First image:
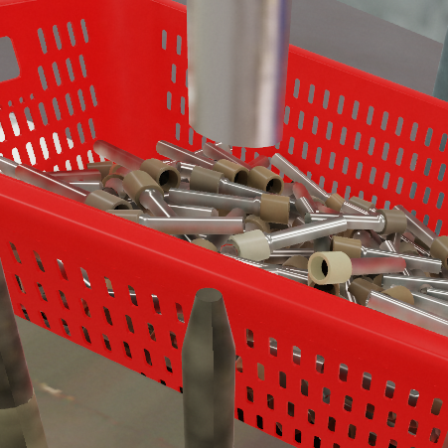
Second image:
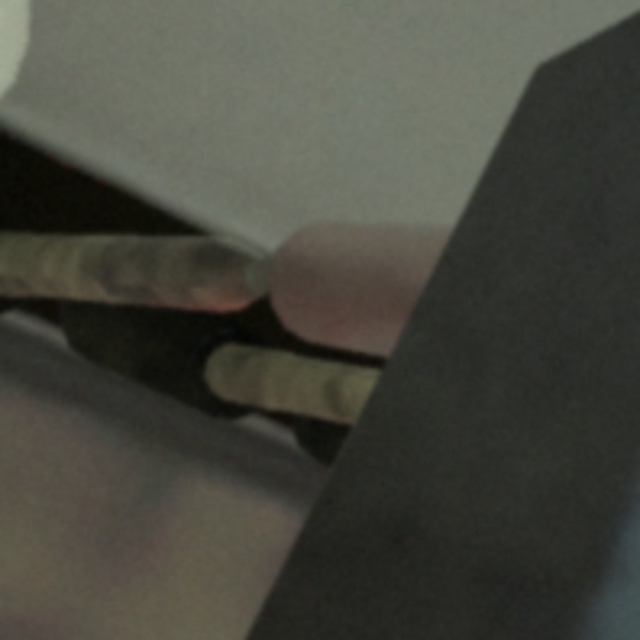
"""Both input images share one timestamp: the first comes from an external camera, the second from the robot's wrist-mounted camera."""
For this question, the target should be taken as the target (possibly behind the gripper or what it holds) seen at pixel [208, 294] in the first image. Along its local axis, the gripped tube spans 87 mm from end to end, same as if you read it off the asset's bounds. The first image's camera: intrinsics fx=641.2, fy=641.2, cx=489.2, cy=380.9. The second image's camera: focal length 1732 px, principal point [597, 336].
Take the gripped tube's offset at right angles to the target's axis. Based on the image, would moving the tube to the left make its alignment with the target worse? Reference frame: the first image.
No
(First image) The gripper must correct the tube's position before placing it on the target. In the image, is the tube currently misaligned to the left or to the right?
To the right
